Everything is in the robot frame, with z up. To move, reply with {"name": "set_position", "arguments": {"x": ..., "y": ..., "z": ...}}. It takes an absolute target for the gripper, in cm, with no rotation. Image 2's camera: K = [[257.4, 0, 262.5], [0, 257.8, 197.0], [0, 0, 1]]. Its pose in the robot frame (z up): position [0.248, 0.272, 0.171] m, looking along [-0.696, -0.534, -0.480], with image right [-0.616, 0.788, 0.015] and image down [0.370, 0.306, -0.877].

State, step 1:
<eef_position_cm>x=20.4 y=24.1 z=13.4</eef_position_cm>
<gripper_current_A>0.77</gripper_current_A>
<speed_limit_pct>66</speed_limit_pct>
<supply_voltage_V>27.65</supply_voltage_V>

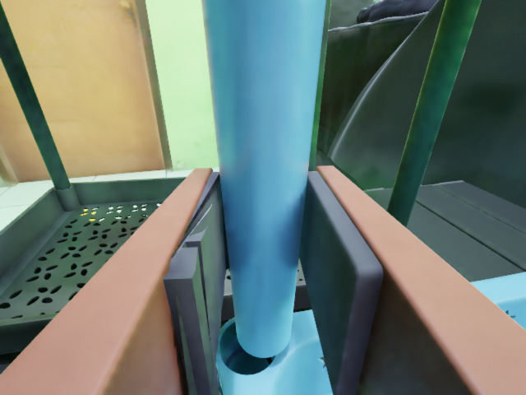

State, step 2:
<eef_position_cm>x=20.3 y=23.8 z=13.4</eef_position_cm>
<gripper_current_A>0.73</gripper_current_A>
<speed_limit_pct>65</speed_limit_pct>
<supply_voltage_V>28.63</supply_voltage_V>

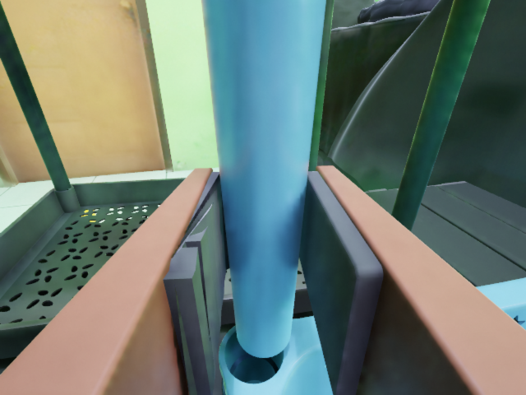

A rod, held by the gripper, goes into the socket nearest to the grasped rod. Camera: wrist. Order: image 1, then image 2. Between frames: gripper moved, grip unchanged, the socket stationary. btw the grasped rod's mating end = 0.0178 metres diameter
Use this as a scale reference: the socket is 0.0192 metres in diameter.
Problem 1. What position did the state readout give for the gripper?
x=20.3 y=23.8 z=13.4

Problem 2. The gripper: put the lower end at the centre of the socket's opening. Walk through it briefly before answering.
Now at x=20.3 y=23.8 z=13.4
Move by x=0.4 y=-0.1 z=-0.6
x: 20.3 + 0.4 = 20.7
y: 23.8 - 0.1 = 23.7
z: 13.4 - 0.6 = 12.8
Final answer: {"name": "set_position", "arguments": {"x": 20.7, "y": 23.7, "z": 12.8}}

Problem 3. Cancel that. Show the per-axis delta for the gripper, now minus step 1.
x=-0.1 y=-0.3 z=0.0
